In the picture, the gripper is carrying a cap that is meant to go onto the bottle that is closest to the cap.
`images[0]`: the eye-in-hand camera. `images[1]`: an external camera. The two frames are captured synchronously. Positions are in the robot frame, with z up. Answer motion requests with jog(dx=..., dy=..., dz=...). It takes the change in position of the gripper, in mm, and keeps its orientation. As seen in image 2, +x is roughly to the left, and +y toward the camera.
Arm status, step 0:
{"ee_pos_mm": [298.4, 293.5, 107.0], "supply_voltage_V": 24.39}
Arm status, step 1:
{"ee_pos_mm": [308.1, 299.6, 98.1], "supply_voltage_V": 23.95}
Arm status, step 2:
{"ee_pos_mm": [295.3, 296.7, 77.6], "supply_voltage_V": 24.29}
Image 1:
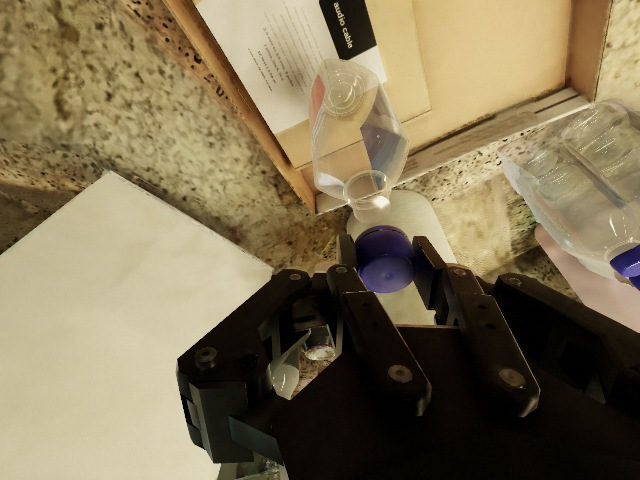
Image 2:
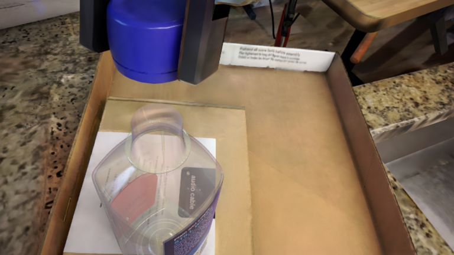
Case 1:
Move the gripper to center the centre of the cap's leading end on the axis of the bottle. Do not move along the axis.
jog(dx=0.0, dy=3.5, dz=0.0)
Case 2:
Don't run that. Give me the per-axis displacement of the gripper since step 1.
[-12.8, -2.9, -20.5]
